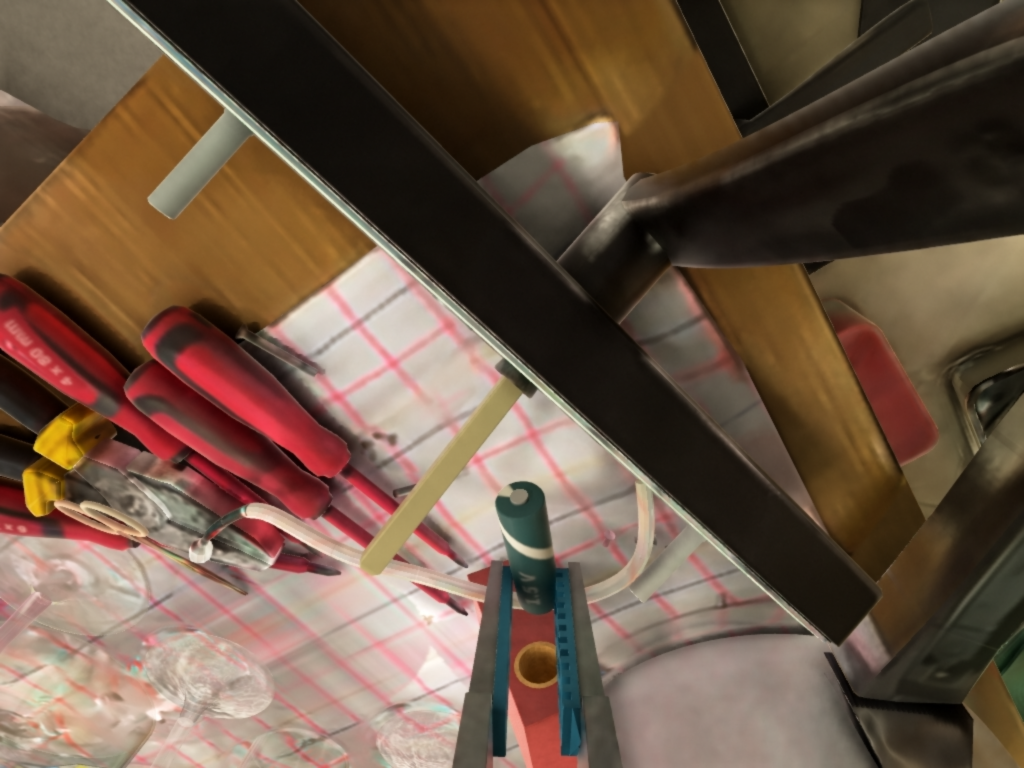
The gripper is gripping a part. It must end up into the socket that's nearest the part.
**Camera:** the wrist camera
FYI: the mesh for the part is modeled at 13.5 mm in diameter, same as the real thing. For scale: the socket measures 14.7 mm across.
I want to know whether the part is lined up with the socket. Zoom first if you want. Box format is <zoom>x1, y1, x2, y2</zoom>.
<zoom>320, 408, 680, 768</zoom>
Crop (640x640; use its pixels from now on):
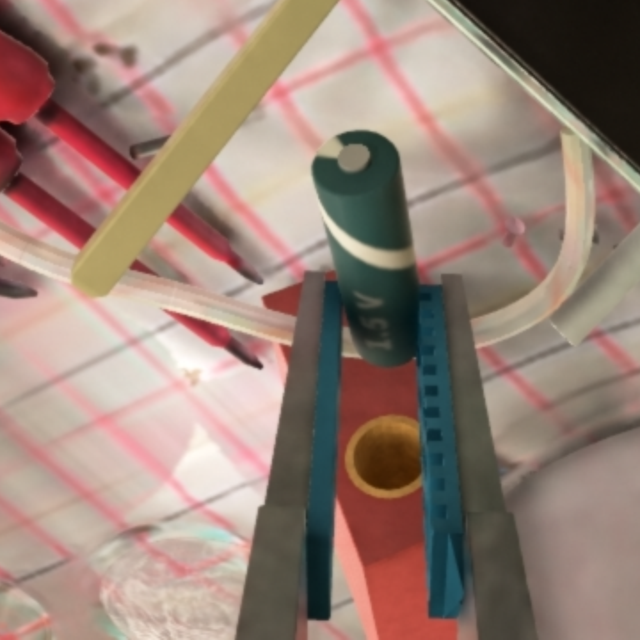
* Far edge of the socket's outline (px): (385, 422)
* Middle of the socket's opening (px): (390, 454)
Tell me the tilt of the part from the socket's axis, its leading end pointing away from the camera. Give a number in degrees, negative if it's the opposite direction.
10
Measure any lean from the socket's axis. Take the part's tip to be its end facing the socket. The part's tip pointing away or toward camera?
away
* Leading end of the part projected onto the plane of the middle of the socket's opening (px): (412, 464)
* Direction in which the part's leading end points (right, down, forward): [0.14, 0.79, 0.60]
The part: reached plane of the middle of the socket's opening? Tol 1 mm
No
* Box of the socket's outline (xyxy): [353, 421, 428, 490]
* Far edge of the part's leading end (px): (383, 300)
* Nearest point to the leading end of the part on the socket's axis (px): (366, 325)
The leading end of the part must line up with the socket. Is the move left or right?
Left
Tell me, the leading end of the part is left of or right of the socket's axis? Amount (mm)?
Right, 4 mm
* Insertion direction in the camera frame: [0.14, 0.88, 0.45]
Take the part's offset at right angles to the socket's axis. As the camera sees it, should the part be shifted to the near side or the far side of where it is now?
the far side
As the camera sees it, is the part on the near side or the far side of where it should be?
the near side
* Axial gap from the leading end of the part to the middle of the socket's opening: 36 mm
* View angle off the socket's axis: 37°
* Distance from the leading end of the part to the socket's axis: 5 mm
